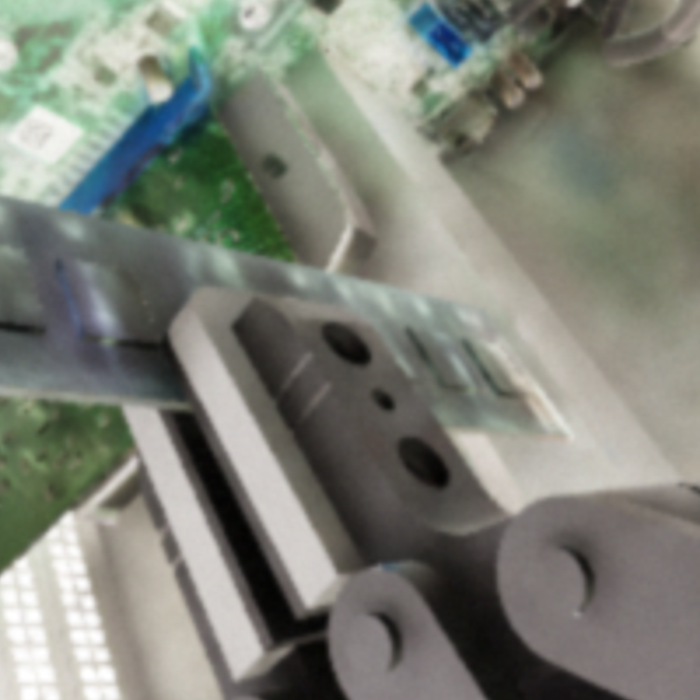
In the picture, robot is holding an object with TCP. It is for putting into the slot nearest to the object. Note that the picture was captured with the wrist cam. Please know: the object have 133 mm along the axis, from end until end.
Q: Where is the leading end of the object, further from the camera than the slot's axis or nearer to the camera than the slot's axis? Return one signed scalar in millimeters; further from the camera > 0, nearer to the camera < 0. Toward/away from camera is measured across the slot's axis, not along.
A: -4.3
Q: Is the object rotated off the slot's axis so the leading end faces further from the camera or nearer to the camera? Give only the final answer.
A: nearer
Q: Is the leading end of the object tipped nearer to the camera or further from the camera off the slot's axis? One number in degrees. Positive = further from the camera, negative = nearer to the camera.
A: -5
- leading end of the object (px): (524, 372)
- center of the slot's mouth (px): (484, 455)
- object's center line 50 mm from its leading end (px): (311, 336)
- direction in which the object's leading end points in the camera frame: [0.68, 0.19, 0.71]
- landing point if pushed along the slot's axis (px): (537, 378)
